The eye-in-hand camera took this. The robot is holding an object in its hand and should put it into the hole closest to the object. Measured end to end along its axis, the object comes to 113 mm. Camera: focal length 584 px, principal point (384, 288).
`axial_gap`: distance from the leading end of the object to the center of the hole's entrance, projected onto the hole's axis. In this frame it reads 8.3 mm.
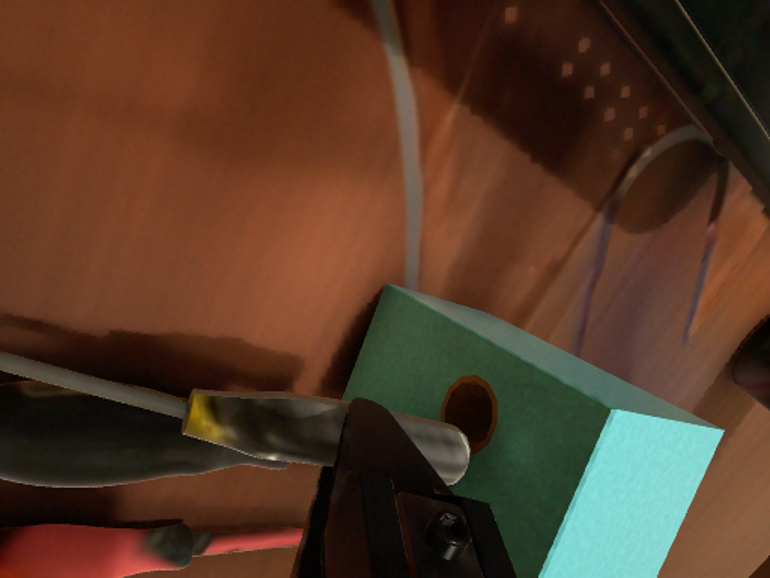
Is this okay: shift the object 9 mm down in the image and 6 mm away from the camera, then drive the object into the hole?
No. That move goes the wrong way. Tilt the object's tail end 5° down in the image and 12° toward the camera, pivoting on its leading end. Move the object 9 mm up in the image and 6 mm away from the camera. Then push it straight in.
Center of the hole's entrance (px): (467, 414)
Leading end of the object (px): (458, 457)
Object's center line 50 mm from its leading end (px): (221, 409)
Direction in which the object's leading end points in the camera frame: [0.88, 0.28, 0.38]
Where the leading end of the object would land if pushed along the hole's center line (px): (485, 459)
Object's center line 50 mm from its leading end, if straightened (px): (234, 438)
